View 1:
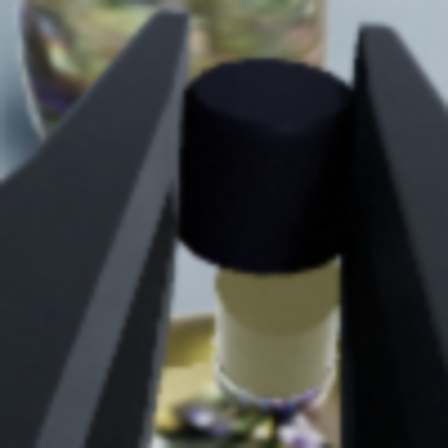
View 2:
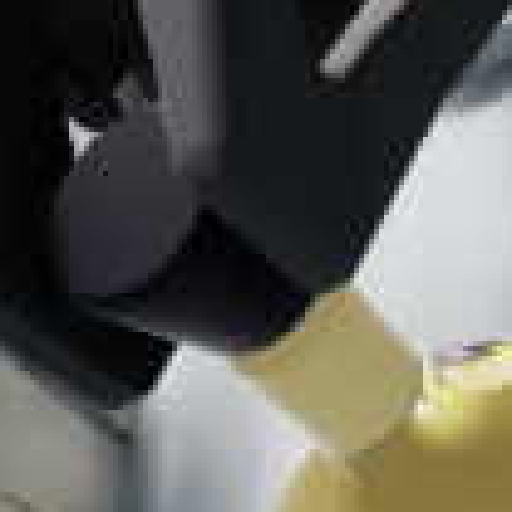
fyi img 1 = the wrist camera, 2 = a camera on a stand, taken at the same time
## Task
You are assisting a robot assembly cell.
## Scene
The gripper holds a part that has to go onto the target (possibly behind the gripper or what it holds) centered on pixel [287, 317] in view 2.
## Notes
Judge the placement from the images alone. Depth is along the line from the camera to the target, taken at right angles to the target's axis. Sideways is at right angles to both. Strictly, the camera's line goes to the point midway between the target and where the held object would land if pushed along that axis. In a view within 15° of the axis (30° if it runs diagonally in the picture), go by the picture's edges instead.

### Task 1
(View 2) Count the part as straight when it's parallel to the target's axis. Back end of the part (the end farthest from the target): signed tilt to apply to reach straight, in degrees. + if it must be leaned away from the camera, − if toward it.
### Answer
21°
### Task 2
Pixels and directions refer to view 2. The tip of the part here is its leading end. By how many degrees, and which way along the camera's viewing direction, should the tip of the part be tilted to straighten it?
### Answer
21° toward the camera
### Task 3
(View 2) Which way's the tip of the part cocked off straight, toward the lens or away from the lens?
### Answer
Away
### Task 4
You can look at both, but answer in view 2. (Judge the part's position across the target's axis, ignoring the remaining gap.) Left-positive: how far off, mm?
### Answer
-1.2 mm
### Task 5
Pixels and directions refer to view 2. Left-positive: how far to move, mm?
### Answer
1.2 mm
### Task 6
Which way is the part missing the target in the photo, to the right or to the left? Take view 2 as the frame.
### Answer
It's missing it to the right.
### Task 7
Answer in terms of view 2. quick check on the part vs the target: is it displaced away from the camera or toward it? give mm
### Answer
toward the camera, 1.2 mm
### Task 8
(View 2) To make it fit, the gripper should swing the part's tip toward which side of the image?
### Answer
Left
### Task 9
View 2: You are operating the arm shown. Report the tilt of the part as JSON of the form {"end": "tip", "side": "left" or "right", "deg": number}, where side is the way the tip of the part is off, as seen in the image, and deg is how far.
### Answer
{"end": "tip", "side": "right", "deg": 13}
